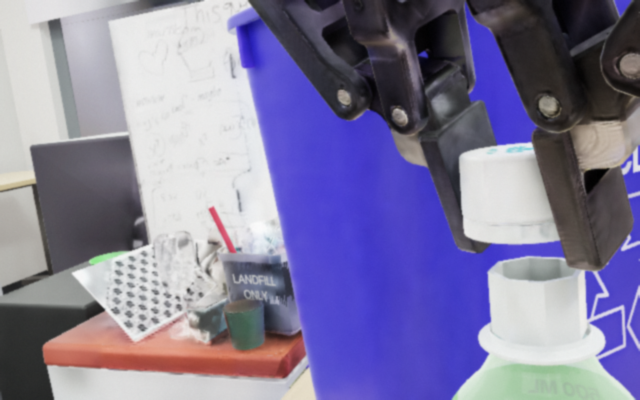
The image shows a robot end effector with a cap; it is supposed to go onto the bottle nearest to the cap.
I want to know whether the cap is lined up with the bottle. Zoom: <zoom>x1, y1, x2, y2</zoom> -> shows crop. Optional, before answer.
<zoom>370, 130, 640, 400</zoom>
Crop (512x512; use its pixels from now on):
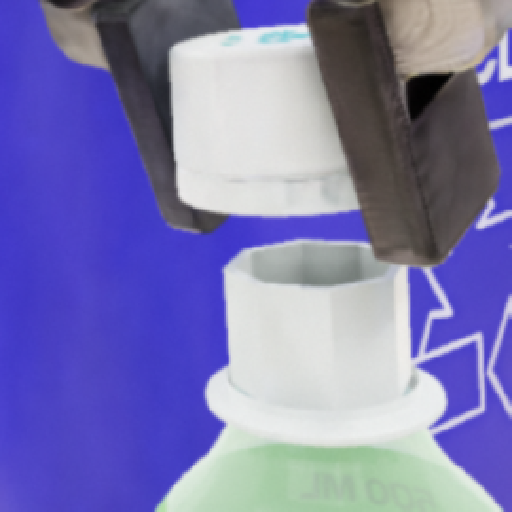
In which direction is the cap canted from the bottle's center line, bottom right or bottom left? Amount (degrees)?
0°
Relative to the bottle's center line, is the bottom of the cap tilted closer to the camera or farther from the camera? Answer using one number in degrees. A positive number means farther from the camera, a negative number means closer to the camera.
0
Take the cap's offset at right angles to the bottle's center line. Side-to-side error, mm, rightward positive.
-2.3 mm
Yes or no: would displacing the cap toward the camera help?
No
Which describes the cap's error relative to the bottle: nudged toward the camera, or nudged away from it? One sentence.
It's nudged toward the camera.
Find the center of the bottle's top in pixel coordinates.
(313, 263)
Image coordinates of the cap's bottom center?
(291, 189)
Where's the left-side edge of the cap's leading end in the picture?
(179, 194)
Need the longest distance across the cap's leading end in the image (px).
232 px
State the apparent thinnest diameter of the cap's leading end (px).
51 px
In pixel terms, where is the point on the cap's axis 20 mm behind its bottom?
(281, 42)
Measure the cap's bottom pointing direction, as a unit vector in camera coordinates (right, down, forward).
[0.12, 0.98, 0.16]
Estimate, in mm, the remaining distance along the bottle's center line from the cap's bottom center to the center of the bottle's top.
12.1 mm
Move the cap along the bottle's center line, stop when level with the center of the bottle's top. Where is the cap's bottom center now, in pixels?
(296, 275)
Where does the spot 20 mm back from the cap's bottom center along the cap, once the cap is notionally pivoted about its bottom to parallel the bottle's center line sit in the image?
(282, 42)
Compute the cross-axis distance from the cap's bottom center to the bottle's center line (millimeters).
6.1 mm
